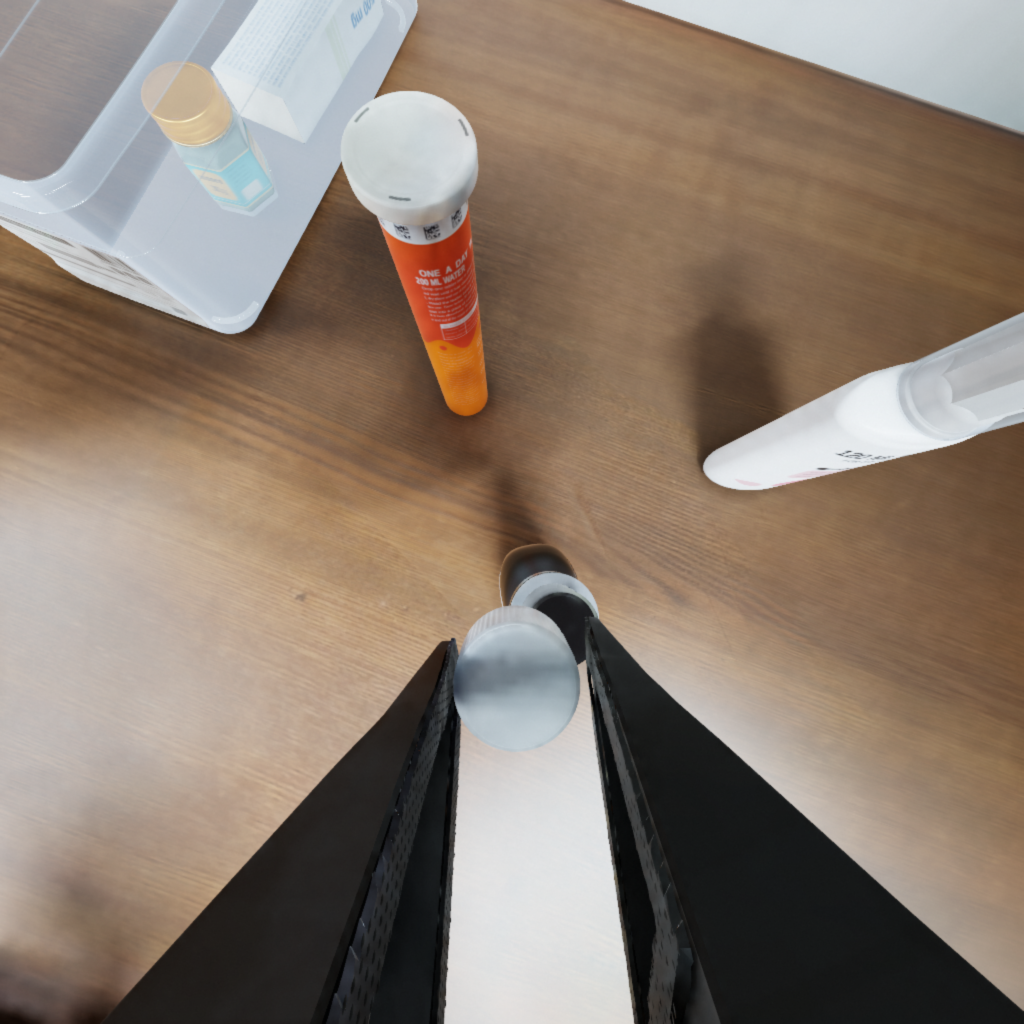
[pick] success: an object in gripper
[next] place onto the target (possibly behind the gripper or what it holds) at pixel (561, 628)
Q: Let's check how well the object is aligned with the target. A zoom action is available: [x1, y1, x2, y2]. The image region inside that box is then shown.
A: [360, 520, 660, 820]
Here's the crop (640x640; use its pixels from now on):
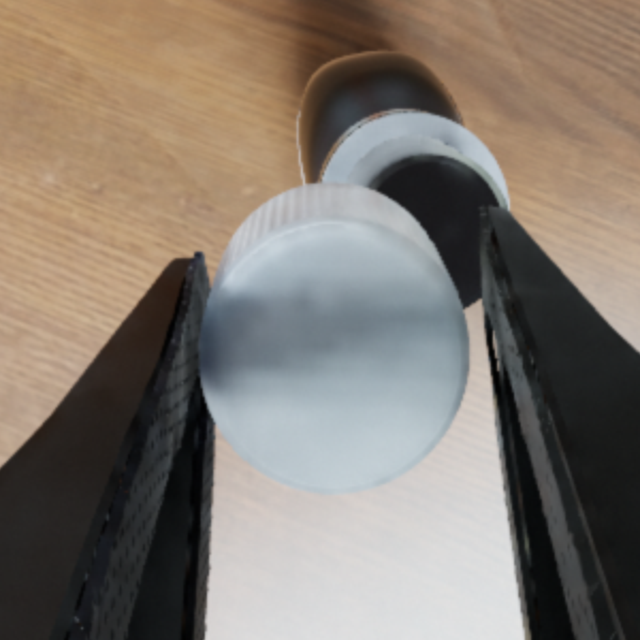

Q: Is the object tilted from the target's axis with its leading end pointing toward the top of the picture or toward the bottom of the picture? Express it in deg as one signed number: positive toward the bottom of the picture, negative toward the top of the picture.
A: -4.6

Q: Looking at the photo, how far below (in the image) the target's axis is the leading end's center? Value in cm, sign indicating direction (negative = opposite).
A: 0.8
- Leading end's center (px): [330, 299]
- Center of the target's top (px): [430, 230]
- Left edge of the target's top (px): [347, 231]
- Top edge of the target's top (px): [429, 146]
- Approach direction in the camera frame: [-0.03, 0.12, 0.99]
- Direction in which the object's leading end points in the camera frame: [-0.02, 0.04, 1.00]

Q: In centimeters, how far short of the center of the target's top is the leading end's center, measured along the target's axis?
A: Unclear when looking along the axis: probably 0.1 to 1.3 cm. A look from the side would settle it.
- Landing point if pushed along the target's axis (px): [329, 292]
